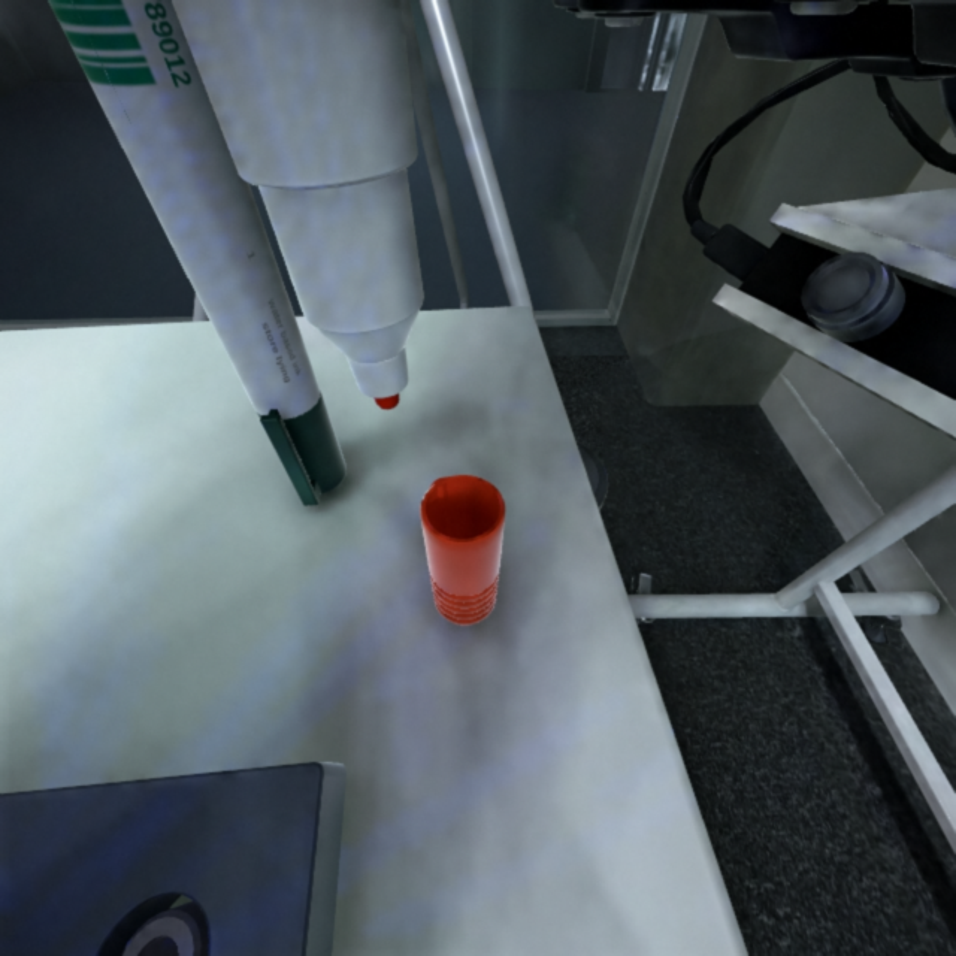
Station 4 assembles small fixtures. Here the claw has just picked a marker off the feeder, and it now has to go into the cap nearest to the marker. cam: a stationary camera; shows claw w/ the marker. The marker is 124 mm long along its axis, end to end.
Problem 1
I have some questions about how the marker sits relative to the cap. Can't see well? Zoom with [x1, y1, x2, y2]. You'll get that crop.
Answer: [120, 160, 610, 650]
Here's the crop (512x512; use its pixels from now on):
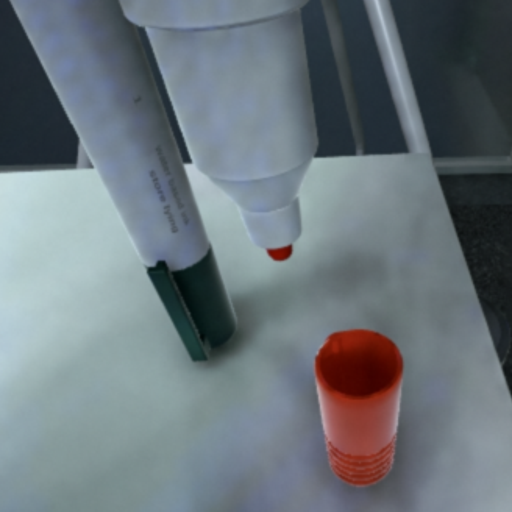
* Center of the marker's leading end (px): [282, 257]
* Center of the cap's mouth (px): [358, 362]
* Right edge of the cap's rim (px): [397, 358]
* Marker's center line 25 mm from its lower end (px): [235, 62]
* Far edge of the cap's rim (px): [354, 332]
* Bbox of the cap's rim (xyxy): [319, 332, 397, 396]
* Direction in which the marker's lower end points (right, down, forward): [0.04, 0.67, 0.74]
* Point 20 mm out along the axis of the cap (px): [357, 290]
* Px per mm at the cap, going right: 5.3
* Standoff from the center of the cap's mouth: 27.2 mm
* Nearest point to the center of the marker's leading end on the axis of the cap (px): [356, 256]
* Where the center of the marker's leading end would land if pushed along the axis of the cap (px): [302, 364]
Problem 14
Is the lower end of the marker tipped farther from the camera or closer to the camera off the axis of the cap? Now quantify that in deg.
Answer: Closer, 5°
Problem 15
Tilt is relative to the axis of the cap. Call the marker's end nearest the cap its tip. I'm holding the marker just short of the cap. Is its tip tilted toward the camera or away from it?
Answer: Toward the camera.
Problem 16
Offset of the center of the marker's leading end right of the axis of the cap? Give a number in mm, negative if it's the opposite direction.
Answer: -10.4
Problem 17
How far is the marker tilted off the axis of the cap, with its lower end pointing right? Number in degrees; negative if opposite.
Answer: 3
